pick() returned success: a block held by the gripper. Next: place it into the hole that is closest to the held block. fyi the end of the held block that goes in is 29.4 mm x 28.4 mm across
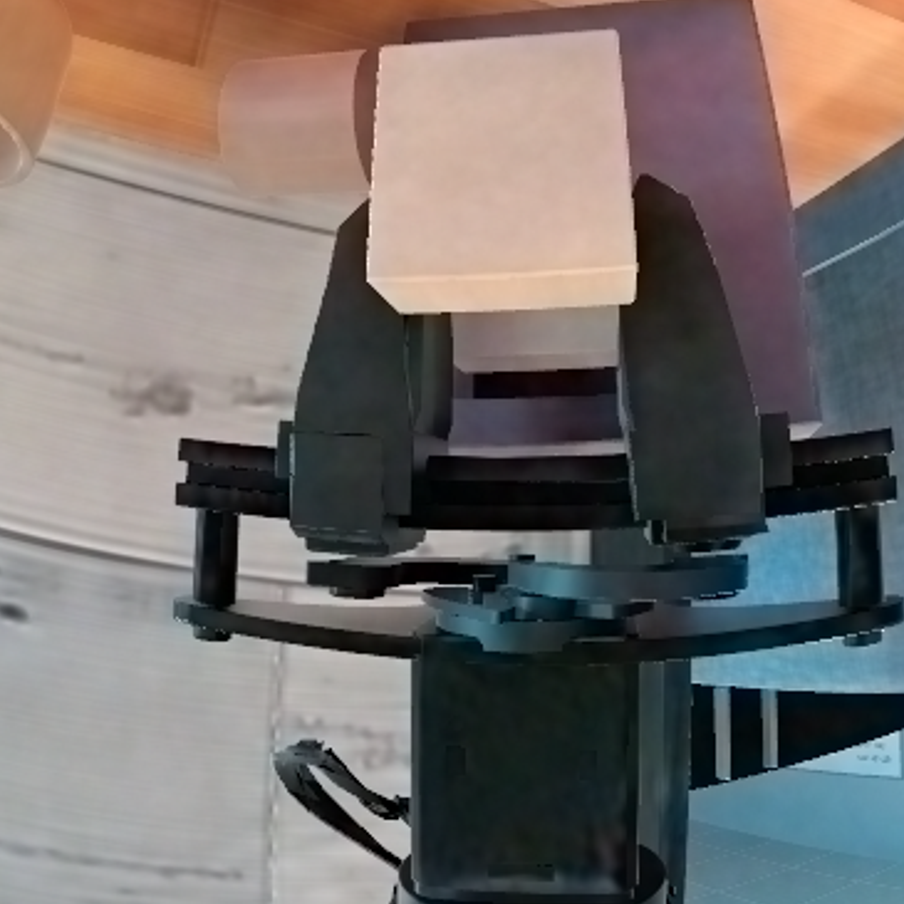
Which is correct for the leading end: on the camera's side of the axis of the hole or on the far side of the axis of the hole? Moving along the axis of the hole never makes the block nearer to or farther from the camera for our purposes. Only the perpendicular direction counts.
Far side

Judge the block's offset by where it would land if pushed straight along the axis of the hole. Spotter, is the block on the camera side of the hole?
No

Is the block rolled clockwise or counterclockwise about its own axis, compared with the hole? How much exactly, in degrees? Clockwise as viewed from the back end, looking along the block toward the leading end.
0.5 deg counterclockwise

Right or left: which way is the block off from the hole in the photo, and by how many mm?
Right, 4 mm

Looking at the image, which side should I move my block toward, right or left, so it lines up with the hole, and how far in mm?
Left, 4 mm

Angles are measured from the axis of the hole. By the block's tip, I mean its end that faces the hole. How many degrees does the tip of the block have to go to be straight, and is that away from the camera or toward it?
5.9°, toward the camera

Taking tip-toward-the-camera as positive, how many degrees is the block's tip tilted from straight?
-5.9 degrees
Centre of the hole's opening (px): (530, 316)
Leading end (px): (543, 289)
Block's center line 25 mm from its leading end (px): (529, 247)
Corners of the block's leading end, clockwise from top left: (463, 215), (619, 206), (629, 366), (462, 373)
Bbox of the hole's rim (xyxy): [446, 233, 616, 399]
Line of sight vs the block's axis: 15.1 deg
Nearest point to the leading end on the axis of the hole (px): (527, 309)
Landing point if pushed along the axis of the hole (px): (545, 295)
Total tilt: 5.9 deg
